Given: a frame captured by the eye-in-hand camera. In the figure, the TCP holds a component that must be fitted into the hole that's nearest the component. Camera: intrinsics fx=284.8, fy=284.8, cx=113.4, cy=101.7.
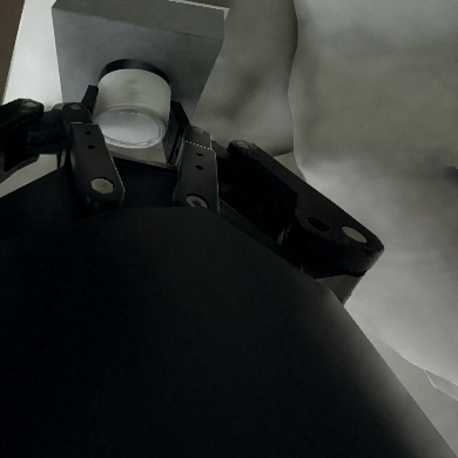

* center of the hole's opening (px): [134, 87]
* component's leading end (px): [133, 93]
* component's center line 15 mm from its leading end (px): [131, 113]
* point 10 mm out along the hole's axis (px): [130, 99]
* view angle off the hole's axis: 46°
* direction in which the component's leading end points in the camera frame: [0.13, -0.79, 0.59]
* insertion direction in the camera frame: [0.24, -0.73, 0.64]
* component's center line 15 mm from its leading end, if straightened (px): [128, 112]
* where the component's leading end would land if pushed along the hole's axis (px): [135, 88]

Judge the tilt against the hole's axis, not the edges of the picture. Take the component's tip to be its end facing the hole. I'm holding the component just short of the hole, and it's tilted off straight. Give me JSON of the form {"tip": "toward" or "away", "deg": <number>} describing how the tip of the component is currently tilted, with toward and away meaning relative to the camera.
{"tip": "toward", "deg": 4}

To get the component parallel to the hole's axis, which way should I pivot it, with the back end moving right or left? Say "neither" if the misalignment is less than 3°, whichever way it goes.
left
